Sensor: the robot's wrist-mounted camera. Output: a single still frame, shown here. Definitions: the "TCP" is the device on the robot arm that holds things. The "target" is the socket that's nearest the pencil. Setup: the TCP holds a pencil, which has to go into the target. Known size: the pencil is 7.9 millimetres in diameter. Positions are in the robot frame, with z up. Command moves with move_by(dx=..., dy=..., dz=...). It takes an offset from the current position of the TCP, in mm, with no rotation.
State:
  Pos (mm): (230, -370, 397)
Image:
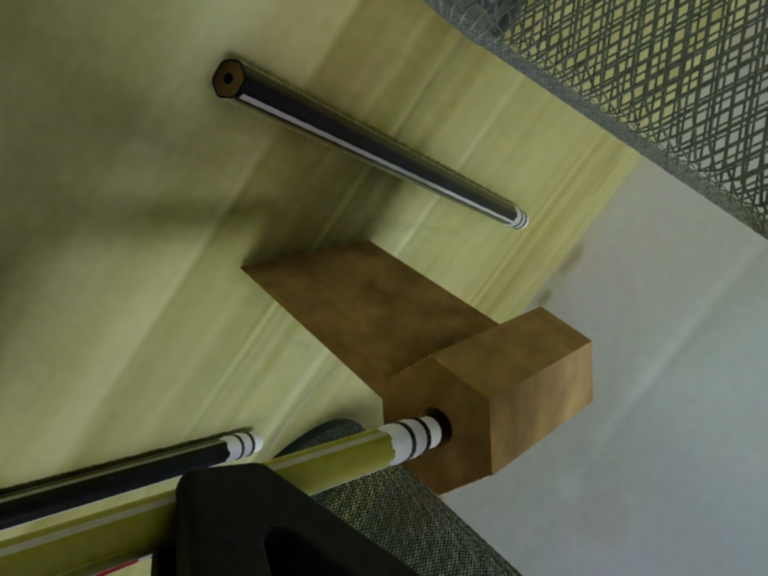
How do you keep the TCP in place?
move_by(dx=0, dy=0, dz=0)
